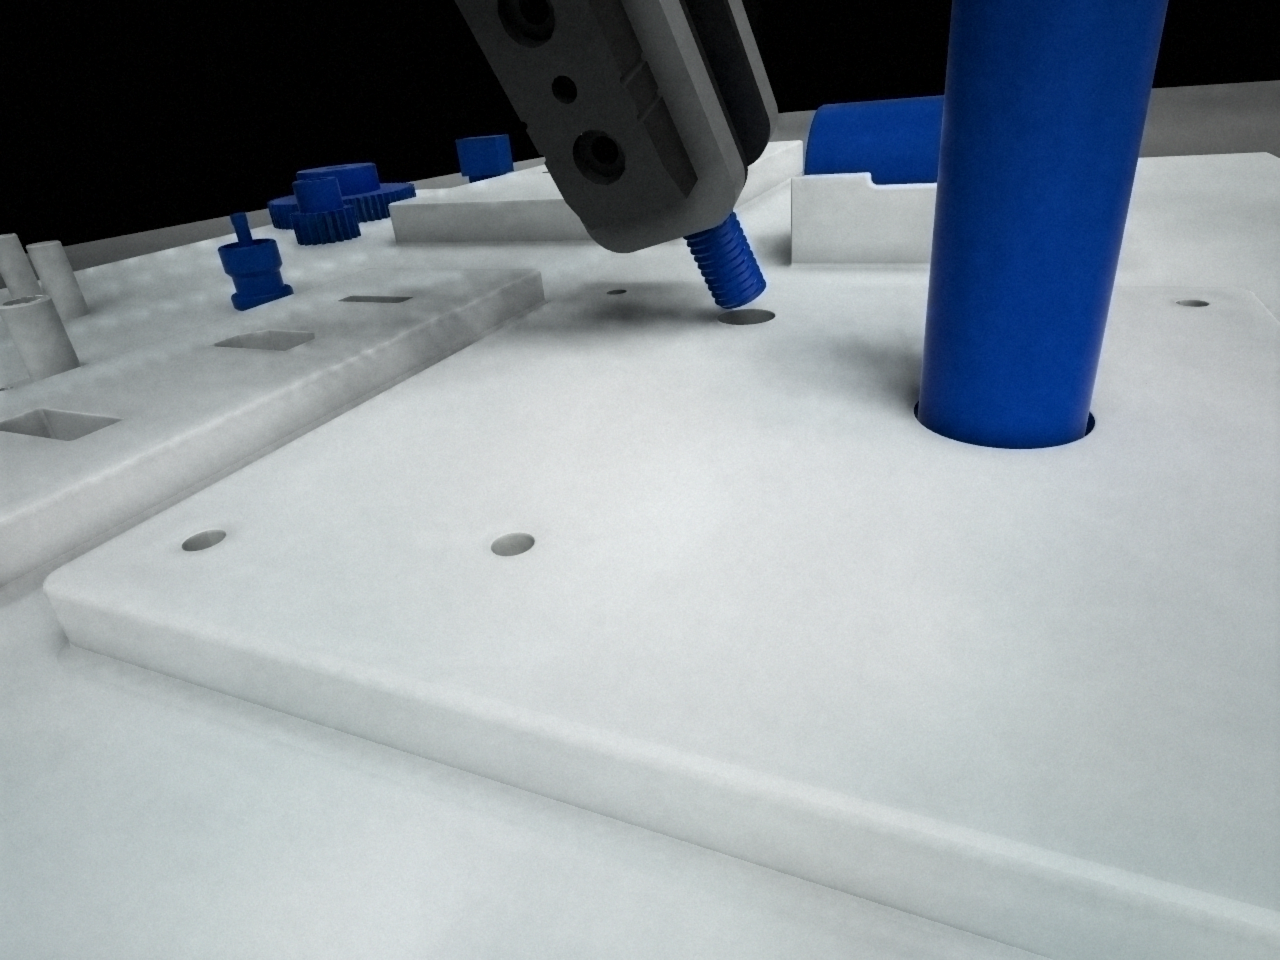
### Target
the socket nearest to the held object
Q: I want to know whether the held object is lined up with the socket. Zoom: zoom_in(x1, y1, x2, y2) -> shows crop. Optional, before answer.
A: zoom_in(690, 230, 840, 380)
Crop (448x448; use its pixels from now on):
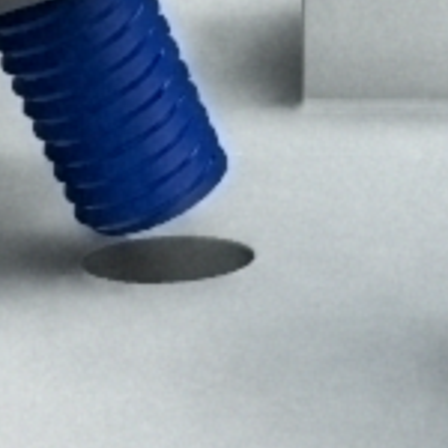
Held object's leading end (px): [152, 191]
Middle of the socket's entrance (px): [167, 257]
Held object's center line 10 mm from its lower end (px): [73, 22]
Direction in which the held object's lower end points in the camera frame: [0.46, 0.70, 0.55]
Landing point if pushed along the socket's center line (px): [154, 269]
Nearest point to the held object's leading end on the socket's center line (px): [165, 179]
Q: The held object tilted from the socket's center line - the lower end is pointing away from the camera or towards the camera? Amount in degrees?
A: 13.2° away
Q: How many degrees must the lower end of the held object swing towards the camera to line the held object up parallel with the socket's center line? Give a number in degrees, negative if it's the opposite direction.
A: +13.2
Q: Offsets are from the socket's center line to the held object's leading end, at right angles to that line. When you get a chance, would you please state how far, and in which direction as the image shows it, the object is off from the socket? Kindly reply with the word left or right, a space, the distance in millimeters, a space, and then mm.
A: left 1 mm
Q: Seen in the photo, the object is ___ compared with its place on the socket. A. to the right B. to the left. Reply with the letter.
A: B
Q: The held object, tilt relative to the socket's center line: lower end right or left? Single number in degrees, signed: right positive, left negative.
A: +21.0
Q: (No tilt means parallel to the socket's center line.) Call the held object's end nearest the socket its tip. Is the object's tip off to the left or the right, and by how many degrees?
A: The right, 21.0°
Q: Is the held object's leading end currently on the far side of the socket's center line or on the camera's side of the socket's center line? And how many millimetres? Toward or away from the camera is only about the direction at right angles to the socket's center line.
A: 2 mm to the camera's side
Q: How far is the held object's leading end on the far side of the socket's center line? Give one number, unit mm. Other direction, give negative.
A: -2
